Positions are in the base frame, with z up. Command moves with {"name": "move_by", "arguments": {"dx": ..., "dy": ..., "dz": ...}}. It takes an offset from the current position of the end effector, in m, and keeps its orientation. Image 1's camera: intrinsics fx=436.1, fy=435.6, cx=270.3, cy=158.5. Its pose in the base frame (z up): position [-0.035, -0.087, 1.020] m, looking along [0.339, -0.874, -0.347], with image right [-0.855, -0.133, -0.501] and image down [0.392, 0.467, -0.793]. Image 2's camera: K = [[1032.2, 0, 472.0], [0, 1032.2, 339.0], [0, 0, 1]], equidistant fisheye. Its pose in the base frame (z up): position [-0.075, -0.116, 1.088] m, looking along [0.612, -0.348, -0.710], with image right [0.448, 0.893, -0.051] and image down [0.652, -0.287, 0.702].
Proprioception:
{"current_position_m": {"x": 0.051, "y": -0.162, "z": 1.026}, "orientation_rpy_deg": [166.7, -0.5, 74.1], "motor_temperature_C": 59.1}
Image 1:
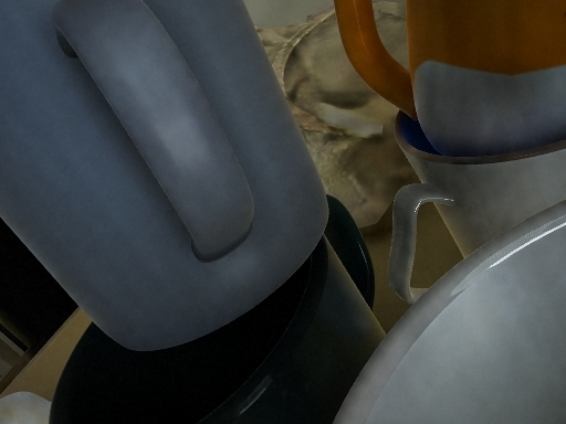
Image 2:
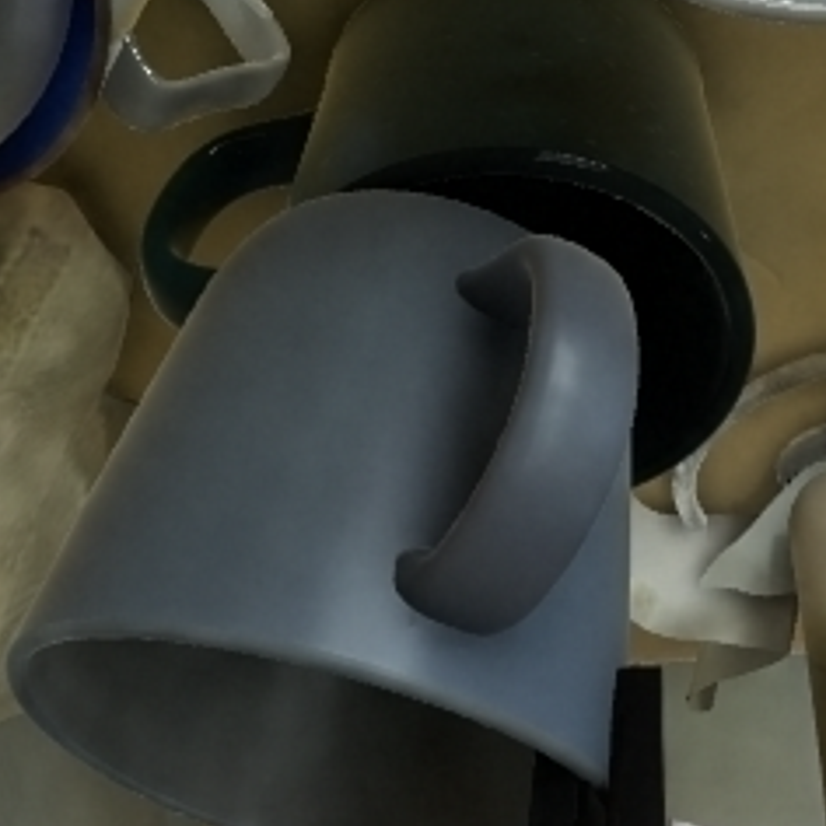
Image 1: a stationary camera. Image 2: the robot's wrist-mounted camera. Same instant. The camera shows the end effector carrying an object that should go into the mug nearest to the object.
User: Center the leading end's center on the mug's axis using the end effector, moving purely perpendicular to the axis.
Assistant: {"name": "move_by", "arguments": {"dx": 0.014, "dy": 0.011, "dz": 0.000}}
